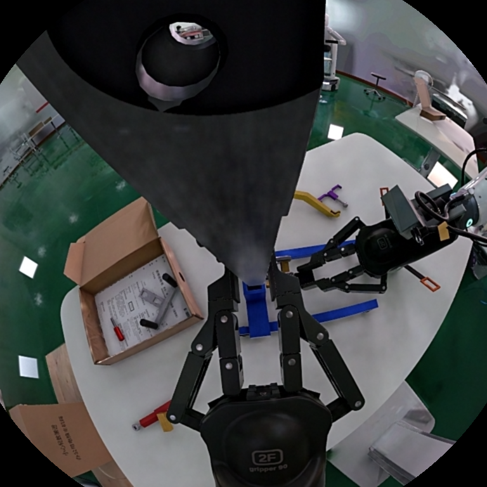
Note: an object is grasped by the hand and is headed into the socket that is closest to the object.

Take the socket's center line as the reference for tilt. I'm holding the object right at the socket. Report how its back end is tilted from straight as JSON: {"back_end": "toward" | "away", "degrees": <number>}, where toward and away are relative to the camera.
{"back_end": "toward", "degrees": 14}

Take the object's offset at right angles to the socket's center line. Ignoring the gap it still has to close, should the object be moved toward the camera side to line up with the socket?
No

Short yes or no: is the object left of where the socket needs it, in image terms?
No
